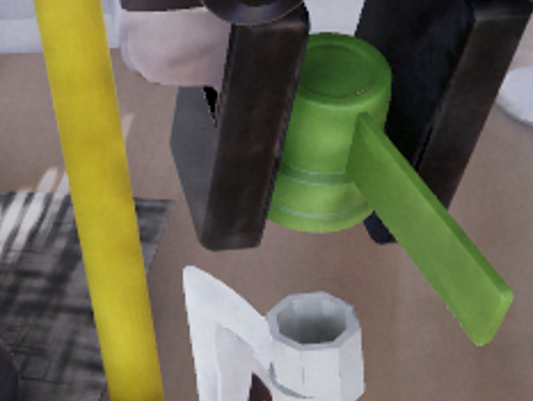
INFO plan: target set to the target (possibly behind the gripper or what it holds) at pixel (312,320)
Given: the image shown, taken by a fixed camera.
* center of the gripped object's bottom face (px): (307, 178)
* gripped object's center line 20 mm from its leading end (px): (331, 66)
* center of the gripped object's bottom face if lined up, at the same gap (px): (299, 185)
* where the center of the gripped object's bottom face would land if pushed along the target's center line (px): (319, 314)
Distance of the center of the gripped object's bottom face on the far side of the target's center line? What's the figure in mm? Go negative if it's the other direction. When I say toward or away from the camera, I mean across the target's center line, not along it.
1.3
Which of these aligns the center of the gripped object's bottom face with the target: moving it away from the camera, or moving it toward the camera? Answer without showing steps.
toward
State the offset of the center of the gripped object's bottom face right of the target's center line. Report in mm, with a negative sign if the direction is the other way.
1.1
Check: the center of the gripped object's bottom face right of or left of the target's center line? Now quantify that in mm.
right, 1.1 mm
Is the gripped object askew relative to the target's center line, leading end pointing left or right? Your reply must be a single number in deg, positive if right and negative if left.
-10
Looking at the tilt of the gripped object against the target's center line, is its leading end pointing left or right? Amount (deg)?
left, 10 degrees
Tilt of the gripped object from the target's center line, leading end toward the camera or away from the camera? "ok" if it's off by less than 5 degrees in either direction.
away
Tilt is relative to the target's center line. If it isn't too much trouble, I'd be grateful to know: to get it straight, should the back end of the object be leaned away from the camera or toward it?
Away
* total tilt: 18 degrees
